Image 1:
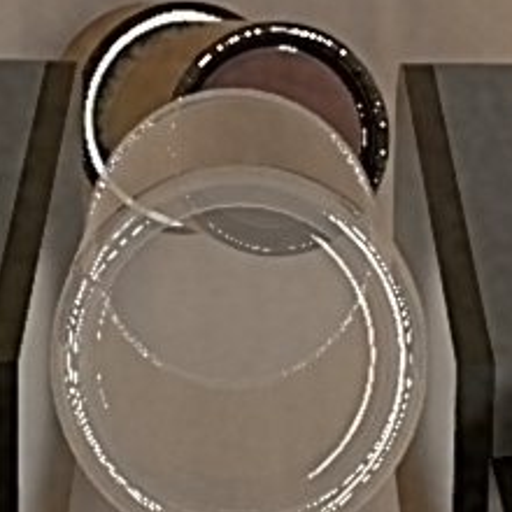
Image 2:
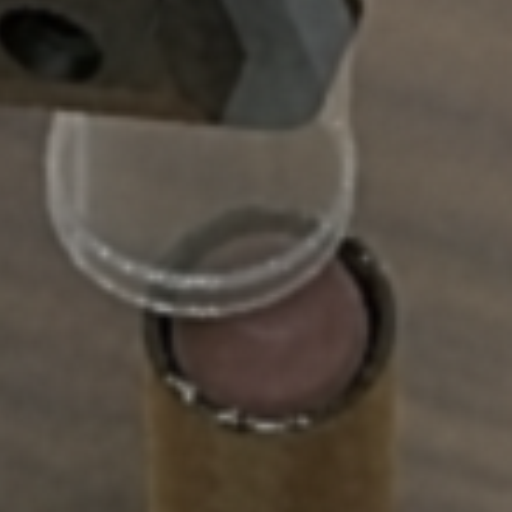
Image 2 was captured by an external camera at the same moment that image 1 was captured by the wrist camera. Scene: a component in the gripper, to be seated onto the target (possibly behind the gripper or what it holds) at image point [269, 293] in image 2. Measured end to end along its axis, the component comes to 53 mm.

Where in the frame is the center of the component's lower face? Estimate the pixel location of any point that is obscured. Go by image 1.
[232, 234]
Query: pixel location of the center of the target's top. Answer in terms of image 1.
[287, 140]
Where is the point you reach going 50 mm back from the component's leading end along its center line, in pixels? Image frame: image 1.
[239, 351]
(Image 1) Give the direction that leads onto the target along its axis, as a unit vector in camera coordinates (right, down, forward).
[-0.18, 0.17, 0.97]
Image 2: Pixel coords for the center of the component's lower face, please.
[200, 190]
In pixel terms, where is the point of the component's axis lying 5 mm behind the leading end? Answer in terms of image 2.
[201, 141]
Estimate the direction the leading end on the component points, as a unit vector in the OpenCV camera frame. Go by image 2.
[-0.01, 0.63, 0.78]
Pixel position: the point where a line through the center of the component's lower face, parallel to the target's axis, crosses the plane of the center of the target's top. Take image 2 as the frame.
[201, 208]
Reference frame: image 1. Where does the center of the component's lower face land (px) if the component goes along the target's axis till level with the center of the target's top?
[226, 232]
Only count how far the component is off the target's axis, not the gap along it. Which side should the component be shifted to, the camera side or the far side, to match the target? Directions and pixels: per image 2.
The camera side, 5.7 mm.
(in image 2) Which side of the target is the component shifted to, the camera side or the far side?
The far side, 5.7 mm.
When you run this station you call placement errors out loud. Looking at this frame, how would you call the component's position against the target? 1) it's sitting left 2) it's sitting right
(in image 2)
1
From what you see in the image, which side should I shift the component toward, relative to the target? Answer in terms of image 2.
The right
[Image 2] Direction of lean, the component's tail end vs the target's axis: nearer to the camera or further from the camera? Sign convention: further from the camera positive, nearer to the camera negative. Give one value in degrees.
9
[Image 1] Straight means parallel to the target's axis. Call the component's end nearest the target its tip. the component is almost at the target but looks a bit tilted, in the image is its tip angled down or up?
its tip is angled up.
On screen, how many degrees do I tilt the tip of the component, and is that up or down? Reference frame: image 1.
2°, down
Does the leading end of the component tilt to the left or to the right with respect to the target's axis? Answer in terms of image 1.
Right
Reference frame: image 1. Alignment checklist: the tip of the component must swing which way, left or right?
left
